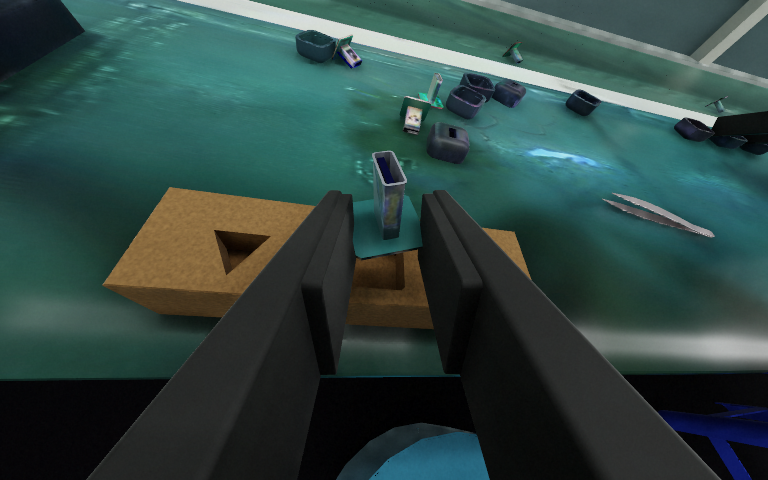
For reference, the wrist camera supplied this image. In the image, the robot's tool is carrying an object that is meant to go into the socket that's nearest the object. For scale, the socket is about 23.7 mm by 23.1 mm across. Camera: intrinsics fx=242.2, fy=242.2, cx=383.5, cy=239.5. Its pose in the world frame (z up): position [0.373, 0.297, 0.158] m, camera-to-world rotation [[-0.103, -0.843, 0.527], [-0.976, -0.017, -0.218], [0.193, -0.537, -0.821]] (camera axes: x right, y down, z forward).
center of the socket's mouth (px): (375, 259)
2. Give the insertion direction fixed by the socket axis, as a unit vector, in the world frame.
[0.00, 0.00, -1.00]
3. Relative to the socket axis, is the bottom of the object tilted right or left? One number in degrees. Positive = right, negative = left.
11
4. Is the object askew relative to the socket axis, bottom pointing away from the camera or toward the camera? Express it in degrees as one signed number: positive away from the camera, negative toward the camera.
-2
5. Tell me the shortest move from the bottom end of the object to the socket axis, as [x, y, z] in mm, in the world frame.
[0.2, -0.6, 0.0]
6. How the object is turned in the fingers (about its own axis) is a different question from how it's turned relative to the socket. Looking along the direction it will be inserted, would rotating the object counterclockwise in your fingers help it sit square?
No
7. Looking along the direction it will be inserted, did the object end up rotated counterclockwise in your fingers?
Yes
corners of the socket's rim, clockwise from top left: (348, 231), (402, 238), (405, 290), (342, 285)
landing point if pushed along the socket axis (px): (373, 260)
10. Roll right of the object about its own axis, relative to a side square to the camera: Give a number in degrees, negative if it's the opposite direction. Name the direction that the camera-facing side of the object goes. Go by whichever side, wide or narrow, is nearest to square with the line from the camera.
16
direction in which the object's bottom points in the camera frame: [-0.02, 0.61, 0.79]
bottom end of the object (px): (384, 228)
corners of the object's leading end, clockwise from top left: (345, 208), (406, 199), (429, 249), (357, 264)
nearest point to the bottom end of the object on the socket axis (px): (386, 227)
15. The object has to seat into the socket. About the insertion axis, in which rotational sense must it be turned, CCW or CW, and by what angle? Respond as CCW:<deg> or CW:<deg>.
CW:14
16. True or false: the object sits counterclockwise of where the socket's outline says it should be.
True.
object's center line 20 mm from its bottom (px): (386, 176)
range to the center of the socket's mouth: 9.6 cm
